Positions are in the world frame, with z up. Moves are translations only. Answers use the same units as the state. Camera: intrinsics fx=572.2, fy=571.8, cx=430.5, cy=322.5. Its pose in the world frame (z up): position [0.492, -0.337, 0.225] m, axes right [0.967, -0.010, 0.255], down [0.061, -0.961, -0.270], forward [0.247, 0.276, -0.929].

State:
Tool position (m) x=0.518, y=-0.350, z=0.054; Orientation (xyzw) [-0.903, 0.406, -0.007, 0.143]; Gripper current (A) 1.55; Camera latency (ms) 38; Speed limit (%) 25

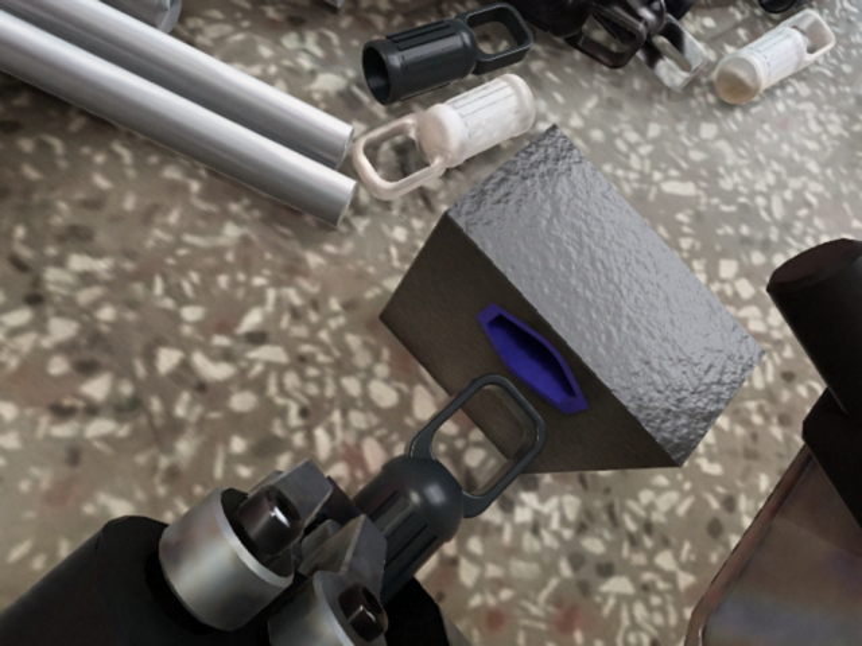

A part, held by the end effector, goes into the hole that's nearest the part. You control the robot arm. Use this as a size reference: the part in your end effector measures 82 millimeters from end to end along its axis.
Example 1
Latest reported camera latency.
38 ms
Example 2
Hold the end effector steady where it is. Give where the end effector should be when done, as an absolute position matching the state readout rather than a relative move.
x=0.518, y=-0.350, z=0.054
